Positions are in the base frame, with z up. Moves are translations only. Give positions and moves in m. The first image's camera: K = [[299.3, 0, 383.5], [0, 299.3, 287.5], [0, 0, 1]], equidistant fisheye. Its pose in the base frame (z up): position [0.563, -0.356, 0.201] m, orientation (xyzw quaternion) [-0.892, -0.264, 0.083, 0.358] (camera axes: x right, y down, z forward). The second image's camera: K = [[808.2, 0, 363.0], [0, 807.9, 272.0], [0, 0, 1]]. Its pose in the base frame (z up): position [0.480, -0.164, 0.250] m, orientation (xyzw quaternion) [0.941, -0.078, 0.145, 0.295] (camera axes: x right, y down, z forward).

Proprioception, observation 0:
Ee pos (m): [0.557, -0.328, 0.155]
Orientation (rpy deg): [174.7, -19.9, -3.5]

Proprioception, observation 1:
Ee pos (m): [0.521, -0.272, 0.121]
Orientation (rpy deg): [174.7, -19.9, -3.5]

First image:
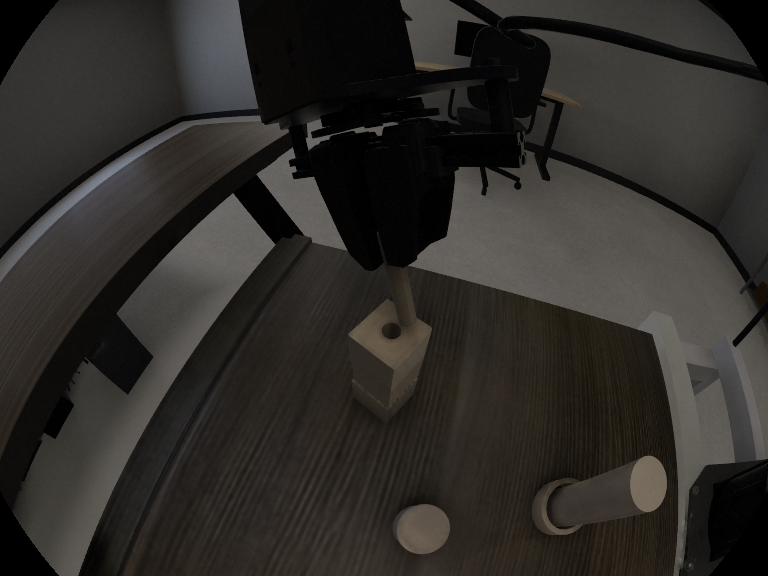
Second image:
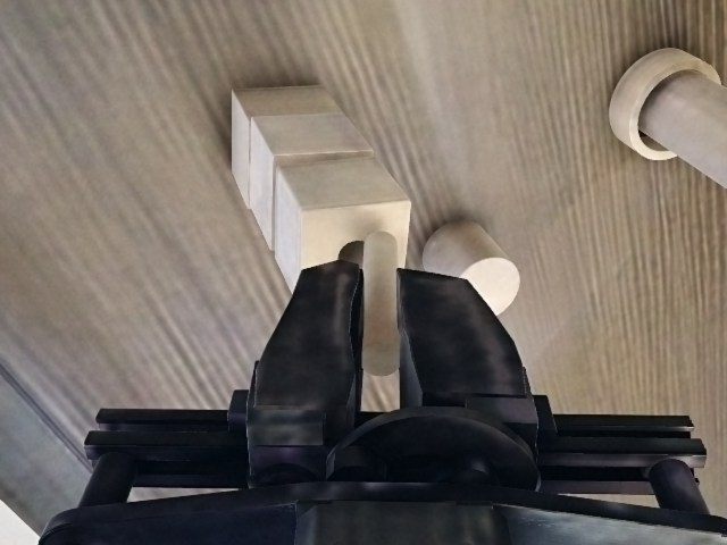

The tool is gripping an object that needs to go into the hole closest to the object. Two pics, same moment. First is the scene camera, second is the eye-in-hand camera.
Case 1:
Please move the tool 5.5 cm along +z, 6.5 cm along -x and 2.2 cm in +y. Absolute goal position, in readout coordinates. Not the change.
[0.456, -0.250, 0.176]

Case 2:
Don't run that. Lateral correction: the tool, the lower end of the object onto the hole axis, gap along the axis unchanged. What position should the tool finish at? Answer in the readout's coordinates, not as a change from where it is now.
[0.516, -0.277, 0.121]

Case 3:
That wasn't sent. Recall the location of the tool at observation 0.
[0.557, -0.328, 0.155]

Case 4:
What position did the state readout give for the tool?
[0.521, -0.272, 0.121]
